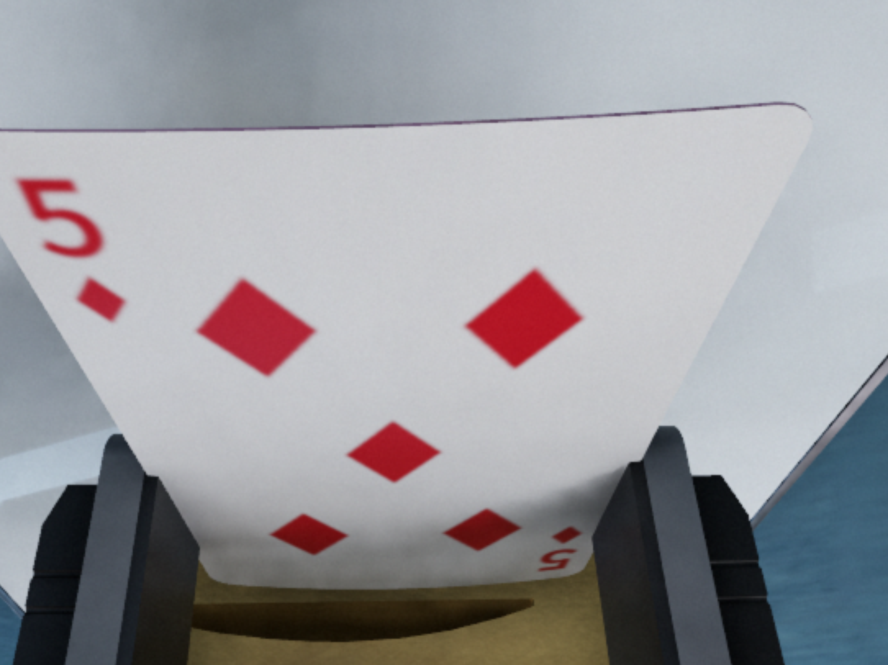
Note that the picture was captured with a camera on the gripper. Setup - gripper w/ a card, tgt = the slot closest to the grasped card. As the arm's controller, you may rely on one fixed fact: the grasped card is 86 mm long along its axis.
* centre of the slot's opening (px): [343, 621]
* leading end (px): [397, 583]
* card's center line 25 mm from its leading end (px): [395, 515]
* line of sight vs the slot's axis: 20°
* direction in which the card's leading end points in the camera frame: [0.01, 0.49, 0.87]
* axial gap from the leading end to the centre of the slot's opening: 7.8 mm
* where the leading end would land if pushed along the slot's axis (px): [396, 602]
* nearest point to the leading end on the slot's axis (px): [342, 602]

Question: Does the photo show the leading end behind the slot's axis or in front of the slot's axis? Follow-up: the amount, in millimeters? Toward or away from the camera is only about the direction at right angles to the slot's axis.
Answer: 2.9 mm behind

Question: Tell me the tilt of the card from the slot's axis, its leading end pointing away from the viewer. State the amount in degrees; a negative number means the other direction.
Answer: 3

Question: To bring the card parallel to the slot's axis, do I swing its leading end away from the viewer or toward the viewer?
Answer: toward

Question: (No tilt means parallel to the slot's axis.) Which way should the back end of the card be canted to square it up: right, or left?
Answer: It should be canted right.

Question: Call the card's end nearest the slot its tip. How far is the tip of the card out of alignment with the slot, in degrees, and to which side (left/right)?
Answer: 2 degrees, right
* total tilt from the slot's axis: 4°
